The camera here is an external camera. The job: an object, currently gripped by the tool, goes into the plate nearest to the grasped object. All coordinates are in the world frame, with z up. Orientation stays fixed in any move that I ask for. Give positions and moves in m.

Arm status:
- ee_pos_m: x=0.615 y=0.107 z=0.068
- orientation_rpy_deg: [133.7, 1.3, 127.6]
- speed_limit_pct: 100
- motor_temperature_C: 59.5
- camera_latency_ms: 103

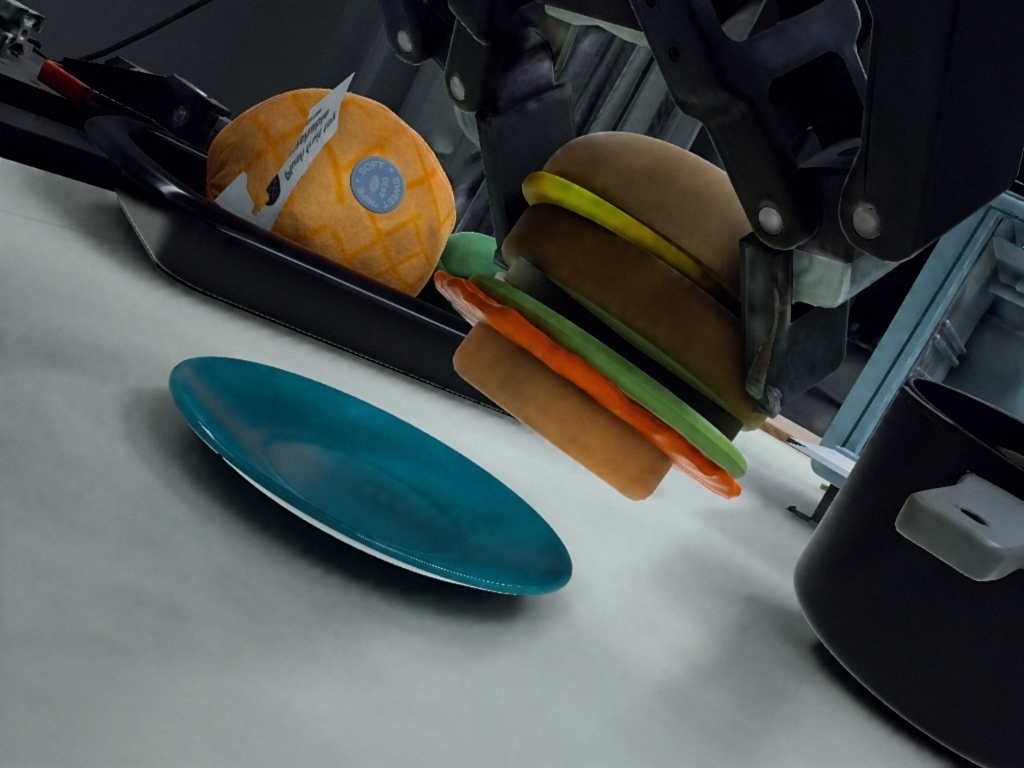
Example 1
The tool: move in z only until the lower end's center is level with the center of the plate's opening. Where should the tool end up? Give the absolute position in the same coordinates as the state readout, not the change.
x=0.615 y=0.107 z=0.044
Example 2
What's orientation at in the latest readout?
[133.7, 1.3, 127.6]
